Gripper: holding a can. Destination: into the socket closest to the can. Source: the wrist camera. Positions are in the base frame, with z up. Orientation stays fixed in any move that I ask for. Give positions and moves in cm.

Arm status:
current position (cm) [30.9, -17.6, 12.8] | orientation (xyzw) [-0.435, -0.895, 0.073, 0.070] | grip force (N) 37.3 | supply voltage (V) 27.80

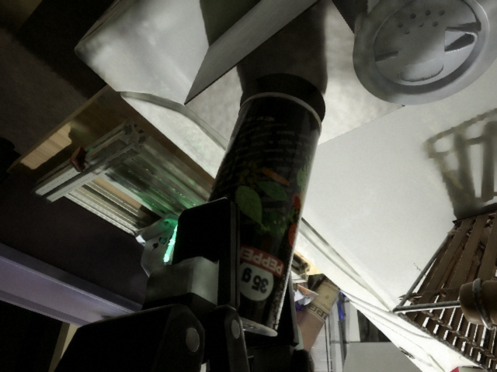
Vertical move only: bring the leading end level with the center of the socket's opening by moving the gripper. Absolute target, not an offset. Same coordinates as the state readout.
[30.9, -17.6, 11.6]
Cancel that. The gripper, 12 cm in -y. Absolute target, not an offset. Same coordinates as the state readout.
[30.9, -29.6, 12.8]
